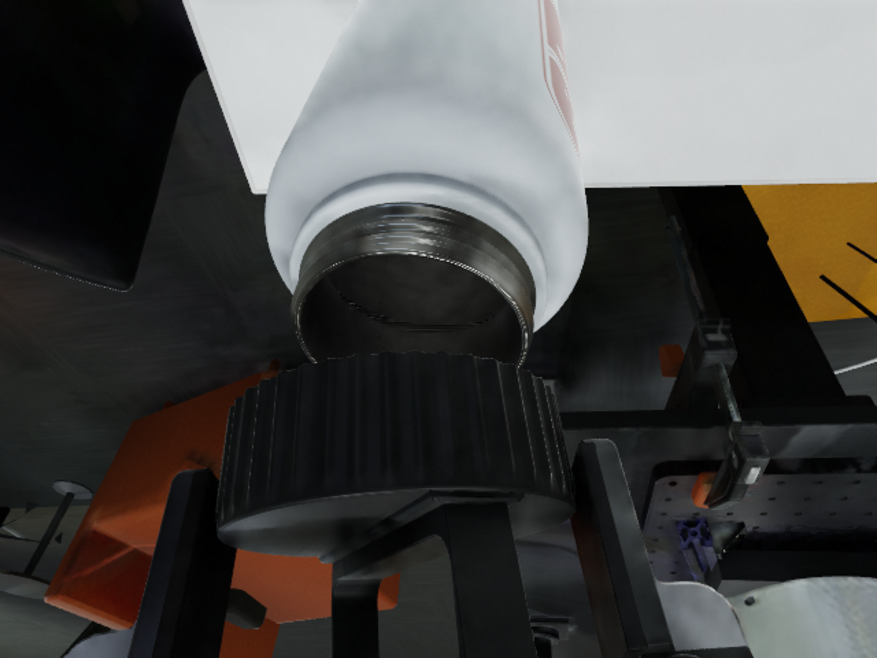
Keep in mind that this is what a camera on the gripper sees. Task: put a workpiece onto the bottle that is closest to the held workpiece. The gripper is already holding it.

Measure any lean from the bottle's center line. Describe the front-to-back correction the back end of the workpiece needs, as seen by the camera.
Leaning toward the camera
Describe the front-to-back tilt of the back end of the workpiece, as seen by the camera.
Leaning away from the camera
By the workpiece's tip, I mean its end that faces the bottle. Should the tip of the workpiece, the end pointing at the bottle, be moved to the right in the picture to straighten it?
Yes
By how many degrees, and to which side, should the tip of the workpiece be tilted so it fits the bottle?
11° to the right
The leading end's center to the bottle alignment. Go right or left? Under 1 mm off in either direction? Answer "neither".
neither
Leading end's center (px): (395, 419)
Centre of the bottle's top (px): (410, 341)
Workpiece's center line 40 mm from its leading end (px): (404, 627)
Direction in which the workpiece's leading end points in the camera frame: [-0.07, -0.88, 0.47]
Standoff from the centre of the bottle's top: 0.023 m
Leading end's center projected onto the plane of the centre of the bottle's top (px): (408, 340)
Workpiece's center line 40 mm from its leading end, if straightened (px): (365, 617)
